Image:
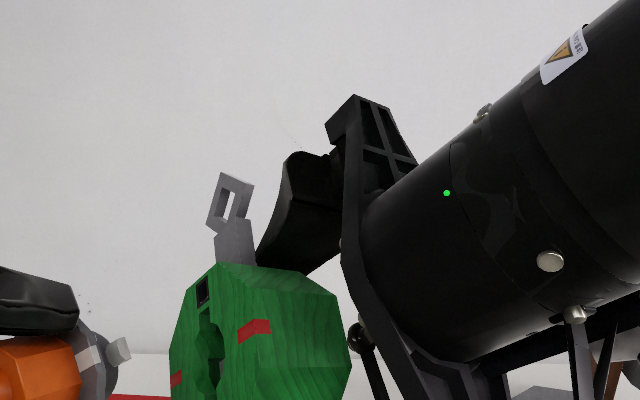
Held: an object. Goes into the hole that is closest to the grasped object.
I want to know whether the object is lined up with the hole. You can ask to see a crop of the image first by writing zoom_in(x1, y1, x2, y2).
zoom_in(0, 70, 330, 400)
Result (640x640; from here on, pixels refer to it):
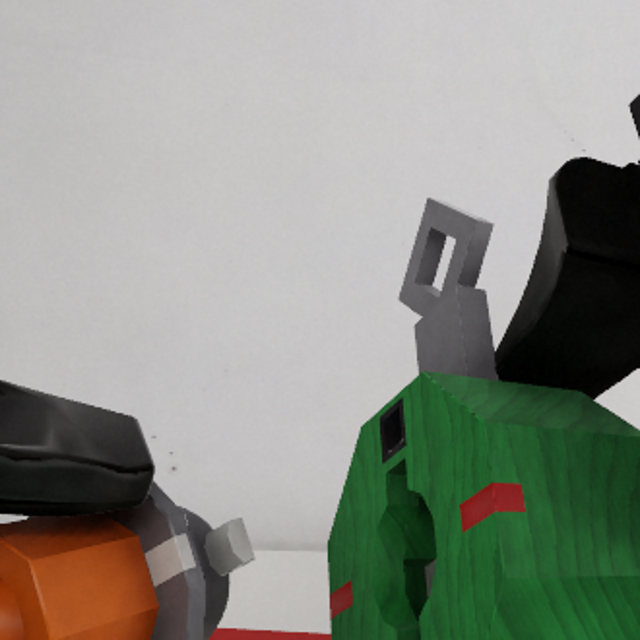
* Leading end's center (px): [184, 576]
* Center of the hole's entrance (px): [403, 558]
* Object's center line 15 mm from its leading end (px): [100, 600]
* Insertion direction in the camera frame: [0.77, 0.18, 0.61]
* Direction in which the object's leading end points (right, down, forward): [0.44, 0.06, 0.90]
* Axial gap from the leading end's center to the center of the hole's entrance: 39.8 mm
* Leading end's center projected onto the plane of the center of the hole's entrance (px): [403, 571]
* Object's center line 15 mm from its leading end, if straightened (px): [82, 578]

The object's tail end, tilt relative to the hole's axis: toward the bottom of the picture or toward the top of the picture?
Down

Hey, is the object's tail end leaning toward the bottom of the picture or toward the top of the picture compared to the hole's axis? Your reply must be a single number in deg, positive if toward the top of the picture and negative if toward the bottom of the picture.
-12

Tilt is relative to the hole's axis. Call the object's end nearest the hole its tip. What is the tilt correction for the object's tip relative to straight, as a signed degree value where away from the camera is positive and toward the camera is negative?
-23°

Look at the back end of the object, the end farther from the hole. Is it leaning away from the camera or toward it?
Toward it
